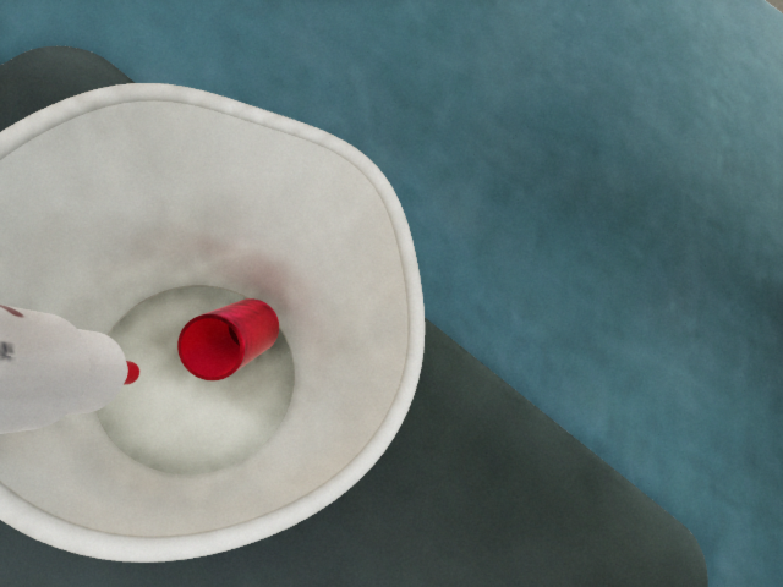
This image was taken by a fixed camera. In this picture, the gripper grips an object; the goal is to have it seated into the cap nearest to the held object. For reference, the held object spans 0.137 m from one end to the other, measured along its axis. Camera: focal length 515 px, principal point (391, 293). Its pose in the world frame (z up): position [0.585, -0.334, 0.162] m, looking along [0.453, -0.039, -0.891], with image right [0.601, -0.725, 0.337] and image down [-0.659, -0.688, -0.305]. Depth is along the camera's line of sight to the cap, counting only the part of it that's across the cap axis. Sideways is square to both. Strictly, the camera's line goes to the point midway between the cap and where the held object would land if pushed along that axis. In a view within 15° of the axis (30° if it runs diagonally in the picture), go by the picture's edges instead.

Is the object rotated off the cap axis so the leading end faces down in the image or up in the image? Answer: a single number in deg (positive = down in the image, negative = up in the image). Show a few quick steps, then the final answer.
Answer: Leading end at (131, 372)
20 mm back along its center line: (54, 370)
If it were straight, that would be at (49, 411)
The difference has a component of 34.4 px up in the image
At about 7.57 px/mm, that's 34.4 / 7.57 = 4.5 mm
Its back end leans asin(4.5 / 20) = 13° that way, so its leading end points down in the image
Answer: 13
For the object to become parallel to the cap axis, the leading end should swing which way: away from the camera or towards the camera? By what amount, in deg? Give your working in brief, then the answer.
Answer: Leading end at (131, 372)
20 mm back along its center line: (54, 370)
If it were straight, that would be at (49, 411)
The difference has a component of 19.5 px towards the camera
At about 7.06 px/mm, that's 19.5 / 7.06 = 2.8 mm
Its back end leans asin(2.8 / 20) = 8° that way, so its leading end points away from the camera
Answer: towards, 8°
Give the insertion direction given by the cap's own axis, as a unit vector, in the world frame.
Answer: [0.54, 0.00, -0.84]
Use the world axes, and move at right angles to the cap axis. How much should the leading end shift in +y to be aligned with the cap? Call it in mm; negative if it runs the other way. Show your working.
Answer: Move down in the image ≈ 2.4 mm, along [-0.29, -0.94, -0.19]
Move away from the camera ≈ -0.9 mm, along [-0.79, 0.35, -0.51]
y: 2.4 × -0.94 + -0.9 × 0.35 = -2.6 mm
Answer: -2.6
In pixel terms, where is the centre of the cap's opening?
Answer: (210, 347)
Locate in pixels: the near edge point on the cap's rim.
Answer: (236, 335)
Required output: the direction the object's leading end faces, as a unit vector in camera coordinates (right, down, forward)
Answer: [0.02, 0.17, 0.99]
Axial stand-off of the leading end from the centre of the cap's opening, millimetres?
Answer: 29.4 mm
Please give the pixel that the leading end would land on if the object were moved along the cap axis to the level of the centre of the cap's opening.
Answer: (202, 340)
